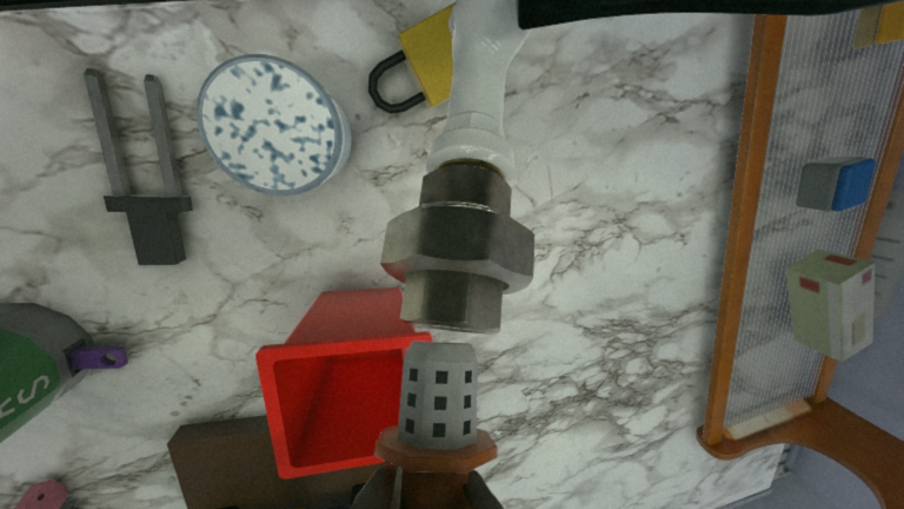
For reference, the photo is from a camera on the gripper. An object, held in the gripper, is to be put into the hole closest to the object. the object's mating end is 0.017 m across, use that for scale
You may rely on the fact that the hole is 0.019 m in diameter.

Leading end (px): [441, 342]
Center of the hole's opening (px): [451, 328]
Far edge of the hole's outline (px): [450, 330]
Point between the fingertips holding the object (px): [433, 460]
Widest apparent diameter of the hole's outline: 72 px
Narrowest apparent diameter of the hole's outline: 4 px
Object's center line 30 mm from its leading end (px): [433, 485]
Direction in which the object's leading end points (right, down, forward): [0.04, -0.96, 0.27]
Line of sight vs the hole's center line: 87°
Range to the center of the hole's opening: 8.4 cm
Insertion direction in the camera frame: [0.11, -0.95, 0.28]
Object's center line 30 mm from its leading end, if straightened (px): [425, 485]

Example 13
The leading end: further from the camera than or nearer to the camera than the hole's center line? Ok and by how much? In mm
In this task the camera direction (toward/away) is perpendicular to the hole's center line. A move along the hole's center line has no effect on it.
Can't tell exactly from this view: probably between 10.0 mm nearer and 16.0 mm further. I'd look again from closer, or from another side.

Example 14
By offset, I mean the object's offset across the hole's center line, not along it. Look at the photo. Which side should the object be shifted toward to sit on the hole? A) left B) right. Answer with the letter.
B

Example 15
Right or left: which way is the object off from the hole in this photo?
It's off to the left.

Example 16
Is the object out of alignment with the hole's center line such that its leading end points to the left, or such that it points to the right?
Left
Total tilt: 4°
